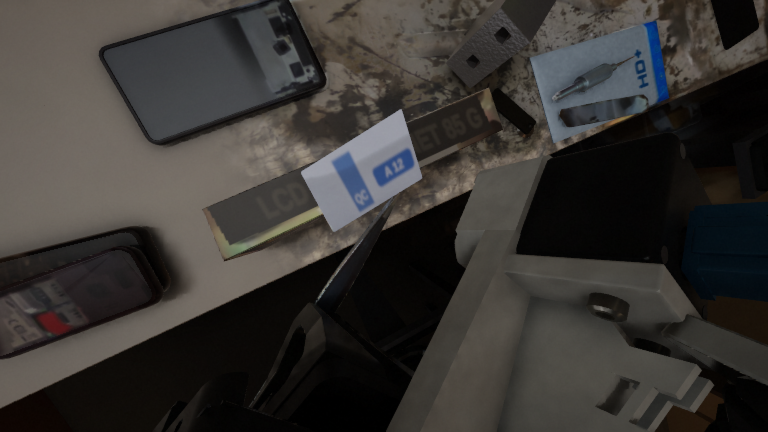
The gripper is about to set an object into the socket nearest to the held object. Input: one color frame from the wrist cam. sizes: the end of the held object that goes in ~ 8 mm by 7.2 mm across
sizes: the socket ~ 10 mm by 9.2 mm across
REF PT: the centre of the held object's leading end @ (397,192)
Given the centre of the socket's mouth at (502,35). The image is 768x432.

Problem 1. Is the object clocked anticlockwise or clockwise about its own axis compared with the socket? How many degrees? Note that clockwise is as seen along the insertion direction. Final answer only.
clockwise, 2°

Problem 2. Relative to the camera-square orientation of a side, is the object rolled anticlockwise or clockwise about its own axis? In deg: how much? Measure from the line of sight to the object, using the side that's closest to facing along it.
clockwise, 17°

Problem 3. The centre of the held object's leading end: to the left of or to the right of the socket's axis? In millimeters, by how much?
left, 0.3 mm

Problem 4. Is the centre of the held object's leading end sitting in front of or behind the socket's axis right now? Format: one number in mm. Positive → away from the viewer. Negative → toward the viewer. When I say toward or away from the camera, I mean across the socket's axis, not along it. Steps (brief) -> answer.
Leading end at (397,192), socket at (502,35)
Gap along the axis ≈ 140.5 mm
Pushed straight in, it lands at (497,42)
Its miss has a component of 8.6 px away from the viewer
Scale that way ≈ 1.39 px/mm
Offset = 8.6 / 1.39 = 6.2 mm
Answer: 6.2

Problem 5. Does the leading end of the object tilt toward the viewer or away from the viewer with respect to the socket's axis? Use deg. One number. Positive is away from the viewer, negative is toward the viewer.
-4

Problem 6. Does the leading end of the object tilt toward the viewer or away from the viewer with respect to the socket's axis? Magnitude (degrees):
toward, 4°

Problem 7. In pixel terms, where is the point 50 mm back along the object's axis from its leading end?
(350,267)

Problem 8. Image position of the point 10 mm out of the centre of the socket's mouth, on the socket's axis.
(496,44)

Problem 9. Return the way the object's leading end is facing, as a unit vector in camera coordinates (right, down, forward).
[0.52, -0.82, 0.24]

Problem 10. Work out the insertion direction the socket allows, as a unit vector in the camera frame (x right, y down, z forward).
[0.53, -0.80, 0.30]

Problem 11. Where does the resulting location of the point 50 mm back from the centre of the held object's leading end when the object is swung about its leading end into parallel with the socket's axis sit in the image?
(349,265)
